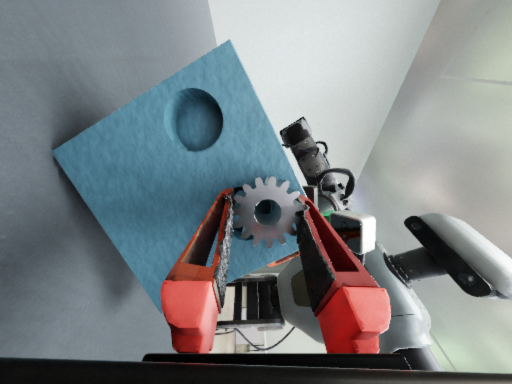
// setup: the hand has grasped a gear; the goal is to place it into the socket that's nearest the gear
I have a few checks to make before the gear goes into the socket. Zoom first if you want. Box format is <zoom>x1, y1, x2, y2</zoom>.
<zoom>180, 120, 340, 280</zoom>
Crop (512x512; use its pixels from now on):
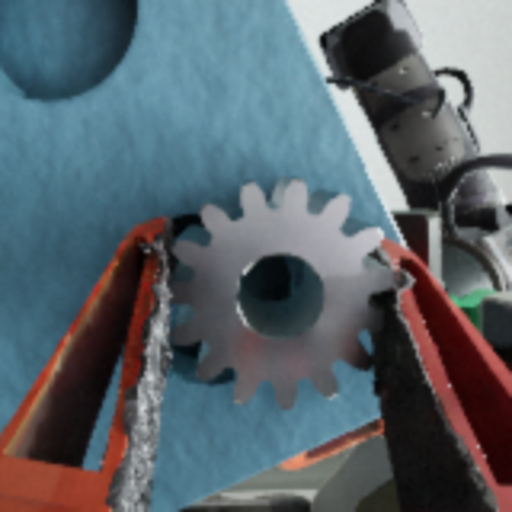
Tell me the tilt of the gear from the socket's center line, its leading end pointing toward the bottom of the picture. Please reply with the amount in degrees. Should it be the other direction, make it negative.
1
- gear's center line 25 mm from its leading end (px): (280, 296)
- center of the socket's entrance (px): (206, 301)
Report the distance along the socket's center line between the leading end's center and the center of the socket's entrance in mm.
Can't tell exactly at this size: roughly 0 to 9 mm. A closer look would help.
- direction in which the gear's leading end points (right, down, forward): [-0.01, -0.11, 0.99]
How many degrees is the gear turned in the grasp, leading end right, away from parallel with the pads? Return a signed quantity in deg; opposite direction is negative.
1
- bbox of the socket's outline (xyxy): [118, 212, 295, 384]
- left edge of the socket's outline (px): (117, 300)
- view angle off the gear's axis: 12°
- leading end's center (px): (271, 269)
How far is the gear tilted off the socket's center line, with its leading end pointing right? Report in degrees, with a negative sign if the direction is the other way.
-2
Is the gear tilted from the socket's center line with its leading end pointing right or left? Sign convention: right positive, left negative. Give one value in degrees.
-2
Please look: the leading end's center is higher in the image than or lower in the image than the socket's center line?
higher
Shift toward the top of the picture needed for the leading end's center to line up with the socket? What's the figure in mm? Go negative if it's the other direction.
-9
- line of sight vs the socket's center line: 18°
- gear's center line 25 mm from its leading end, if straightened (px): (275, 300)
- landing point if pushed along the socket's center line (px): (270, 265)
